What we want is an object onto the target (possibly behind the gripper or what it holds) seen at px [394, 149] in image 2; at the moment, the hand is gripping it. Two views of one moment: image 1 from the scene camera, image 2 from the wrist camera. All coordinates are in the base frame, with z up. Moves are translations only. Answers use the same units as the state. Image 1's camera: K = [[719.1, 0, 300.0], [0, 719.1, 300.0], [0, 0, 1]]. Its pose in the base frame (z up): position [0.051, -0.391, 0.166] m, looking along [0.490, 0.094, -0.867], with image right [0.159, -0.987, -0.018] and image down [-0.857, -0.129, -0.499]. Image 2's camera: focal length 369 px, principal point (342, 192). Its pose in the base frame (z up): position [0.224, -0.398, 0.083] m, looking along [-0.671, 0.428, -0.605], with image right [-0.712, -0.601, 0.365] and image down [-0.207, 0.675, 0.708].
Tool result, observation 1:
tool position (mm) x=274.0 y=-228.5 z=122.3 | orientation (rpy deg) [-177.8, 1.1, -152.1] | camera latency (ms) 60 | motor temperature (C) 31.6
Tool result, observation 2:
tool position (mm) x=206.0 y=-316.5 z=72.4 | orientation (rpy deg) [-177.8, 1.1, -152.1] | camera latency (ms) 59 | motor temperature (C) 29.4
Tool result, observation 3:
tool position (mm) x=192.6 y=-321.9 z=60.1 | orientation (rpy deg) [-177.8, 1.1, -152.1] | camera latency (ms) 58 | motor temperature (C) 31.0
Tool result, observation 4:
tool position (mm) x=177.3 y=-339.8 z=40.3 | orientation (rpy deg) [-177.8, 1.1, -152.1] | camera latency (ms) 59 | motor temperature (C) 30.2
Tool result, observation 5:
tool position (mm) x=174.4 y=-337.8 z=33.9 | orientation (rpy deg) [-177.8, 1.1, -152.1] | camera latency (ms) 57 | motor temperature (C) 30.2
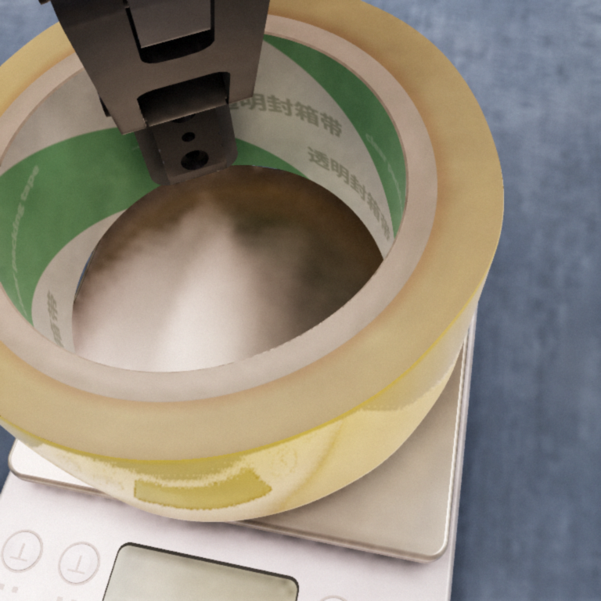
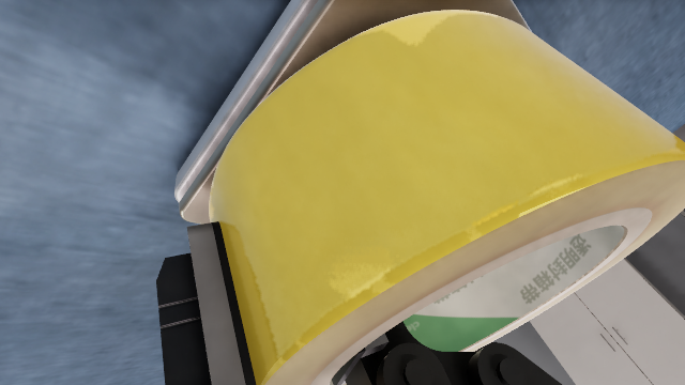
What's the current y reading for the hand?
-337.8 mm

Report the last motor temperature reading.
30.2 C

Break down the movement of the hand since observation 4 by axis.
x=-2.9 y=2.0 z=-6.4

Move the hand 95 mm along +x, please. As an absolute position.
x=269.4 y=-337.8 z=33.9
